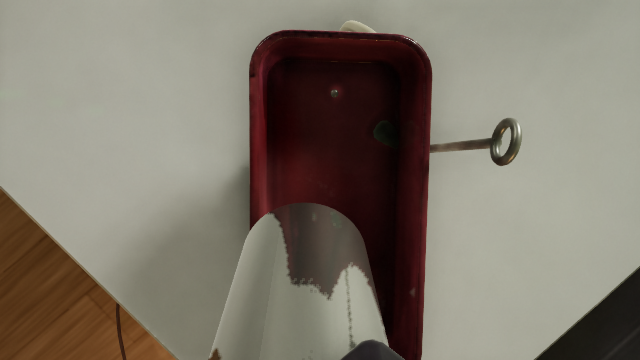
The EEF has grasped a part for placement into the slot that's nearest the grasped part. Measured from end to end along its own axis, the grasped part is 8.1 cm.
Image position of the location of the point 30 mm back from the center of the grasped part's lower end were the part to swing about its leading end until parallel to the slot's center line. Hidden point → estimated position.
(312, 303)
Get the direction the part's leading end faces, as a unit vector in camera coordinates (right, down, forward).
[-0.02, -0.34, 0.94]
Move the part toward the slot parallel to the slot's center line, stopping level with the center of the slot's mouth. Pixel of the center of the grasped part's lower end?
(303, 248)
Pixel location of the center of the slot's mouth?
(340, 220)
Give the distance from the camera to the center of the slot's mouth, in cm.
12.0 cm
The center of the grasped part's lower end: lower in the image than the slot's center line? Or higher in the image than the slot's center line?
lower
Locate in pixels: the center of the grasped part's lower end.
(304, 258)
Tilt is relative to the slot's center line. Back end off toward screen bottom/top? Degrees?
Toward screen bottom, 14°
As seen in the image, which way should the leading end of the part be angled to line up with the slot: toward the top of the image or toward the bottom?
bottom
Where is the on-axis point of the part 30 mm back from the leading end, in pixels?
(302, 339)
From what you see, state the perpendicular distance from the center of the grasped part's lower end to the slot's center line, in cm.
1.29 cm
